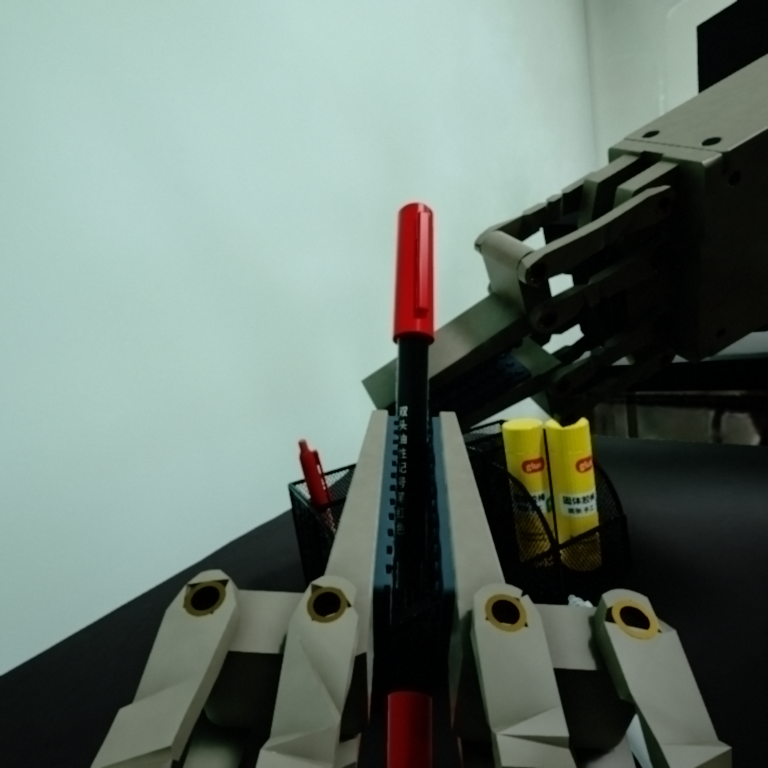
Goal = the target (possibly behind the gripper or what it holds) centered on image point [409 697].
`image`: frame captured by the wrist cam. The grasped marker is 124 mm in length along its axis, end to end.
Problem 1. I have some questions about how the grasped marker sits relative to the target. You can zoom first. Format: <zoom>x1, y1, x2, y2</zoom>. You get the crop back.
<zoom>320, 448, 640, 768</zoom>
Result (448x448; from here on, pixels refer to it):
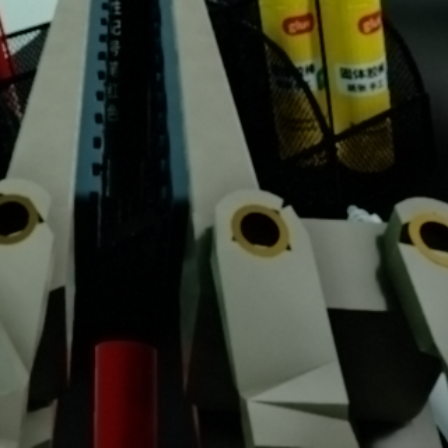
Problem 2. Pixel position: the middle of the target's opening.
[125, 348]
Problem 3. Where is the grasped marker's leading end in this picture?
[124, 224]
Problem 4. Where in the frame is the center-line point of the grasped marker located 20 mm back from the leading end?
[126, 110]
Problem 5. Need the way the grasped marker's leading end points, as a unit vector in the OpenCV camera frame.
[-0.04, 0.94, -0.33]
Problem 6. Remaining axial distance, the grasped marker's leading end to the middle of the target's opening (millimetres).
19.9 mm
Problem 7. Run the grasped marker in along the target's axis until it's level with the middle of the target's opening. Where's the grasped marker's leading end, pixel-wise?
[123, 352]
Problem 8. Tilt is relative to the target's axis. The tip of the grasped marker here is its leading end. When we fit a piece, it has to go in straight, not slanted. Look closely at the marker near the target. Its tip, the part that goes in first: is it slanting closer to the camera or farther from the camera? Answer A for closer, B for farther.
B
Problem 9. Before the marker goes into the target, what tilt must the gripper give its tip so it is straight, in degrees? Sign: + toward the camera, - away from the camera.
+28°
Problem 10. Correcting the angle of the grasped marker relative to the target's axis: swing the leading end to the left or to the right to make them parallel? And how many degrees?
1 degree right
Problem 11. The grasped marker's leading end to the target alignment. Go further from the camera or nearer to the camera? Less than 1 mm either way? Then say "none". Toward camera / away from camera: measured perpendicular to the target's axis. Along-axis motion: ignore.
nearer
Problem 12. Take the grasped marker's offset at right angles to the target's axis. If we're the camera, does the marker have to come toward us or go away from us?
toward us
